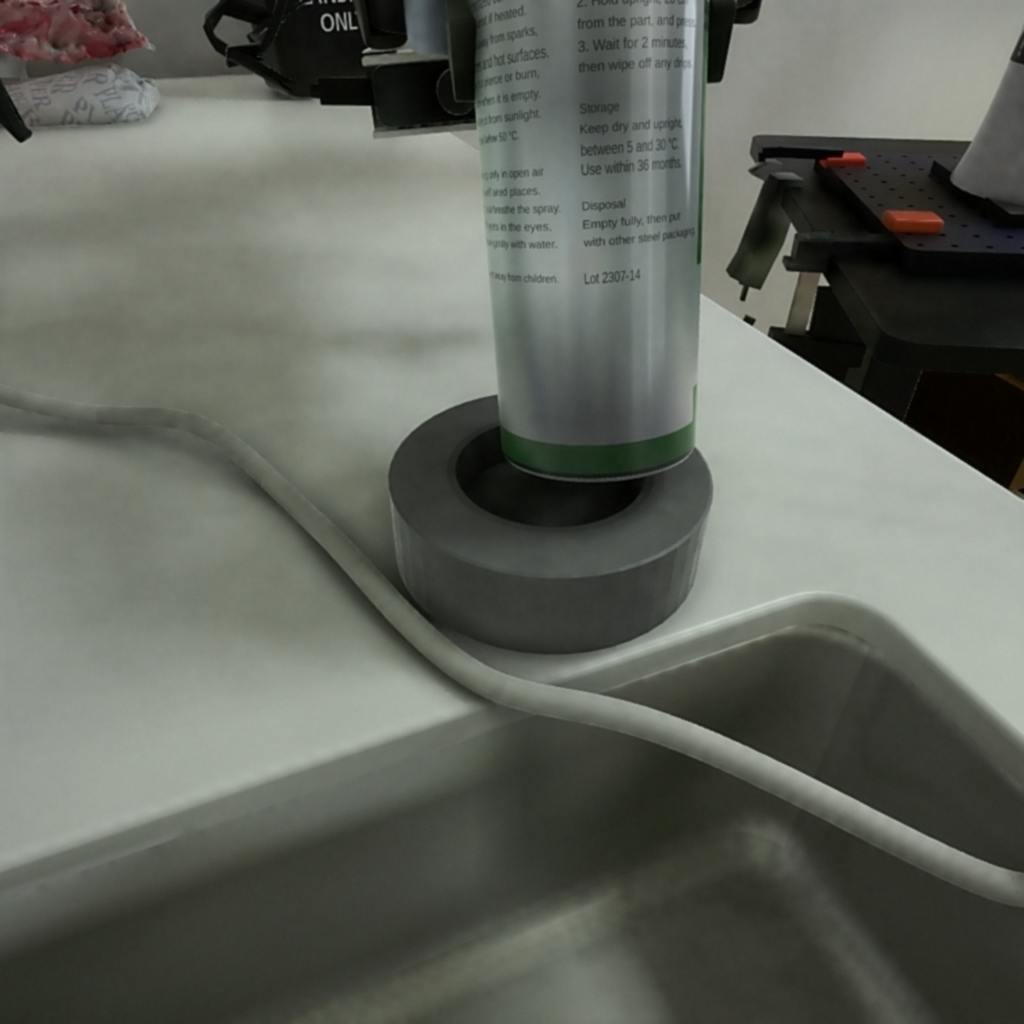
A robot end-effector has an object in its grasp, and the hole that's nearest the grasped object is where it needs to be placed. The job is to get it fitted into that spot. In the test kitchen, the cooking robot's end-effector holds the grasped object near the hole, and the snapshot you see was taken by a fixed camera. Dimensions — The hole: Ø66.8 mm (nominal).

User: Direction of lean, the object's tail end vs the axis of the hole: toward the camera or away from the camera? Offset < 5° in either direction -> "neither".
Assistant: away

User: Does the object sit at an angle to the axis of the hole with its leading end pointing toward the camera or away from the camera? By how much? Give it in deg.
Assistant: 13° toward

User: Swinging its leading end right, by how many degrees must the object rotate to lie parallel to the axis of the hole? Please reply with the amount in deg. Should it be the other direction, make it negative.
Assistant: -6
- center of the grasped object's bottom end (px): (597, 449)
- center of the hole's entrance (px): (550, 467)
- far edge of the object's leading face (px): (599, 421)
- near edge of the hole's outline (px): (543, 526)
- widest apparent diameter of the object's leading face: 188 px
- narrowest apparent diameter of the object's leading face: 64 px
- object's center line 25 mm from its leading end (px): (595, 378)
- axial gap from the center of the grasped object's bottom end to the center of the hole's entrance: 8.6 mm
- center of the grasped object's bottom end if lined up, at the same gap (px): (551, 447)
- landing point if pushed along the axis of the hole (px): (595, 470)
